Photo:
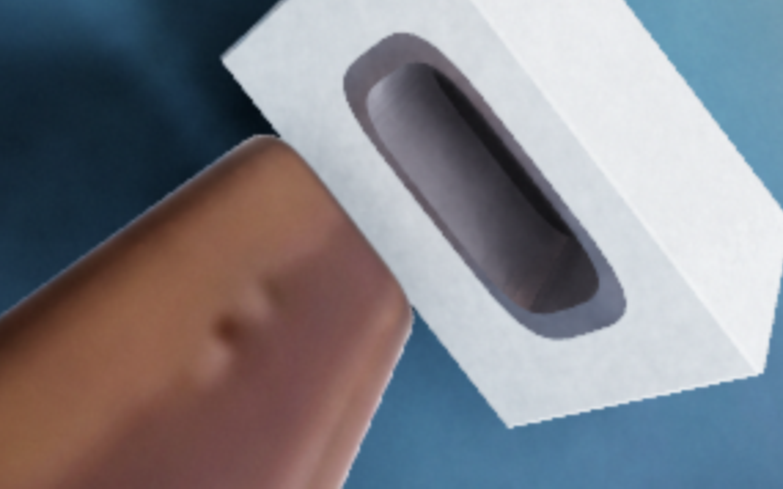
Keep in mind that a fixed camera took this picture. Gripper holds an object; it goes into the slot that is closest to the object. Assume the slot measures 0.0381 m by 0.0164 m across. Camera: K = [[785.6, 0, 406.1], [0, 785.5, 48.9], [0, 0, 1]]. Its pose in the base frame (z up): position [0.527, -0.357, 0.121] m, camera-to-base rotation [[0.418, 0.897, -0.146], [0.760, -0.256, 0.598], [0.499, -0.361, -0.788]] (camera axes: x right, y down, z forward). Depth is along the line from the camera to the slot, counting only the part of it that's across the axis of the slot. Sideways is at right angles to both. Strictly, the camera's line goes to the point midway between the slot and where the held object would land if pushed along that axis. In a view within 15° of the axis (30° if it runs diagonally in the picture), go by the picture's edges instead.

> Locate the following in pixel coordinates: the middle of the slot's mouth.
(479, 192)
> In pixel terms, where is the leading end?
(327, 230)
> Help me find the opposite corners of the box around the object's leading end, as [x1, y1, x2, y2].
[245, 133, 409, 323]
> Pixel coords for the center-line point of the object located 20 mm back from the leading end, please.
(257, 317)
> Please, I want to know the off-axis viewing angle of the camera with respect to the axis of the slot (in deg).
43
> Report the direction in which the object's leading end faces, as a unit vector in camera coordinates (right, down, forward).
[0.34, -0.32, 0.88]
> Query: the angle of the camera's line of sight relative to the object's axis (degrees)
41
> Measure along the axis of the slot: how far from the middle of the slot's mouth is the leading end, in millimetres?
3 mm
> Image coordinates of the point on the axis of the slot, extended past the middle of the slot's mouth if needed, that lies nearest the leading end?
(468, 206)
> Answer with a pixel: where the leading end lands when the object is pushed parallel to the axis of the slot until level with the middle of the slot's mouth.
(339, 218)
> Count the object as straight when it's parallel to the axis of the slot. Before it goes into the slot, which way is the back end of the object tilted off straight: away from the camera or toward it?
The back end is tilted 11° toward the camera.
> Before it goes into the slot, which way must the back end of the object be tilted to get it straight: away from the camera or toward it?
The back end must be tilted 11° away from the camera.
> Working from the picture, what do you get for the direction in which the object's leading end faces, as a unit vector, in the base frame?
[-0.28, 0.87, -0.41]
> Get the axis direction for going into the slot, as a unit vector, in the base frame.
[-0.28, 0.94, -0.22]
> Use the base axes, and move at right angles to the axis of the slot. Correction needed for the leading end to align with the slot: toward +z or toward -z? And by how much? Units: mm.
24 mm +z
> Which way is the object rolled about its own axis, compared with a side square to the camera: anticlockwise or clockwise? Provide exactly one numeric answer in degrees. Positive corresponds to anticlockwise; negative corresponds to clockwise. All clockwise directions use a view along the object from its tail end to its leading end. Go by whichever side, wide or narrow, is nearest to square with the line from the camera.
-17
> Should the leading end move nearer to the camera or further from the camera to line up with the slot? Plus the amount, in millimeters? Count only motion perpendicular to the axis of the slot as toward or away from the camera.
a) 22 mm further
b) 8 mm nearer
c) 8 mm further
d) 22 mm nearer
d
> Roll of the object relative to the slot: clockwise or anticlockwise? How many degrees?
2° clockwise
